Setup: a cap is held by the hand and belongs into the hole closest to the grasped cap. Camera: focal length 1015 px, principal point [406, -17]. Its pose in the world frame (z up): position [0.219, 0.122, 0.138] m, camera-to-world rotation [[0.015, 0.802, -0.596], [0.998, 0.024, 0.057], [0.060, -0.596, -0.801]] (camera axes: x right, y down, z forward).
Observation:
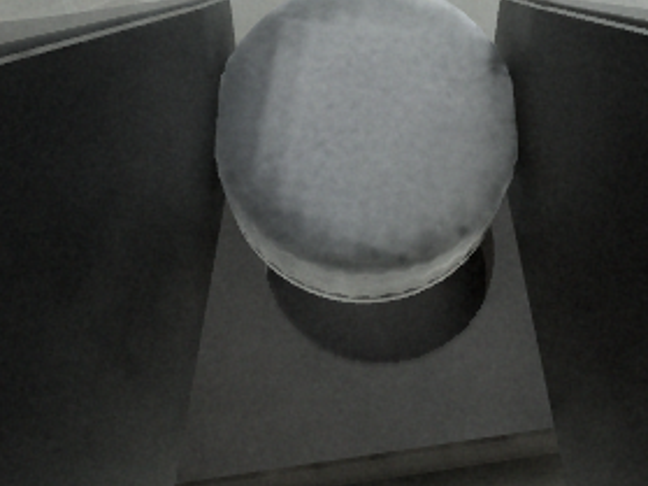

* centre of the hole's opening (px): [379, 245]
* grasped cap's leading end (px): [365, 158]
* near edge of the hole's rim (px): [371, 363]
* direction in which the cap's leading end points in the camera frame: [-0.05, 0.44, 0.90]
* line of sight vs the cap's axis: 16 deg
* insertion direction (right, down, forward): [-0.06, 0.60, 0.80]
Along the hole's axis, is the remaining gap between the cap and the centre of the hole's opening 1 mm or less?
no
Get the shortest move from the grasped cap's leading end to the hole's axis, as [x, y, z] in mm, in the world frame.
[-3.7, 2.7, 0.0]
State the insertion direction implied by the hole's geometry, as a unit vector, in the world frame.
[0.00, 0.00, -1.00]
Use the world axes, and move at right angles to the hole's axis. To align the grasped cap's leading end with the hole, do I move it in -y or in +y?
+y
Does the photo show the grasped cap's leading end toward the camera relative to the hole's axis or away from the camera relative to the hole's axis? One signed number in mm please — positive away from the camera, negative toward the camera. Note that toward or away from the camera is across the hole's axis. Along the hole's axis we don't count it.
-4
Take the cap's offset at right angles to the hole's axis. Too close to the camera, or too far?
Too close.
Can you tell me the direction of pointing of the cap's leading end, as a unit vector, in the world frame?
[-0.19, 0.02, -0.98]
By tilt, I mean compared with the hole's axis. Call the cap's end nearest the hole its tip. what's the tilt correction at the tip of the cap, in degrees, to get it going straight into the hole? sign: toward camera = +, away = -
+11°
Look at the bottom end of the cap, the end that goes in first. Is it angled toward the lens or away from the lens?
away
